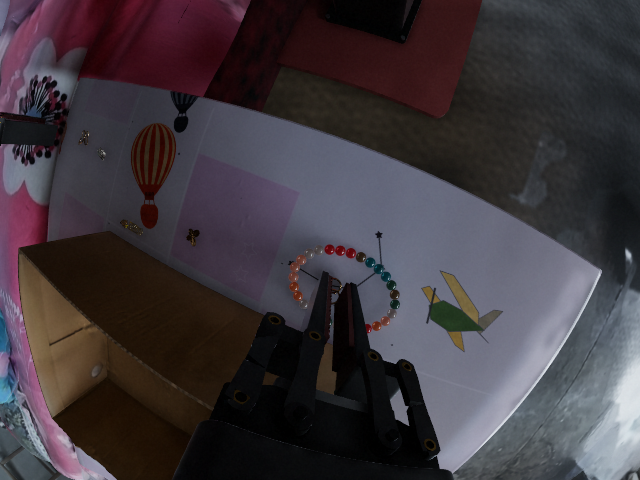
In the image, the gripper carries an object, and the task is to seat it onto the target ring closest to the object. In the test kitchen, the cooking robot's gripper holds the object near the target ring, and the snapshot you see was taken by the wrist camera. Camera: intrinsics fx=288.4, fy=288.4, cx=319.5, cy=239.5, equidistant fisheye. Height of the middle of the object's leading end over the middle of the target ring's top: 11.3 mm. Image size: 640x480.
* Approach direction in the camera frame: [0.17, -0.15, 0.97]

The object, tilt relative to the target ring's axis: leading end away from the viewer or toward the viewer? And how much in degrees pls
Unclear from this view: somewhere between 36 deg toward and 6 deg away. I'd look again from closer, or from another side.
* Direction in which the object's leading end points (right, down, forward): [0.04, -0.29, 0.96]
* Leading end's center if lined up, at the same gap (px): (331, 291)
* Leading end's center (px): (331, 295)

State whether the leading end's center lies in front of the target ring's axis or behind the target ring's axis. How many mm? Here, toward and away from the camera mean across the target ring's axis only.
Behind, 3.3 mm

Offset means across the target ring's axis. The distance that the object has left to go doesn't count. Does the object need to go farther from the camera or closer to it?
Closer to the camera, by 3.3 mm.

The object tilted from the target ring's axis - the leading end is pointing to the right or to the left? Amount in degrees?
Hard to tell from this view: somewhere between 15 deg left and 28 deg right. A closer look or another angle would help.
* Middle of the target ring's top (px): (333, 286)
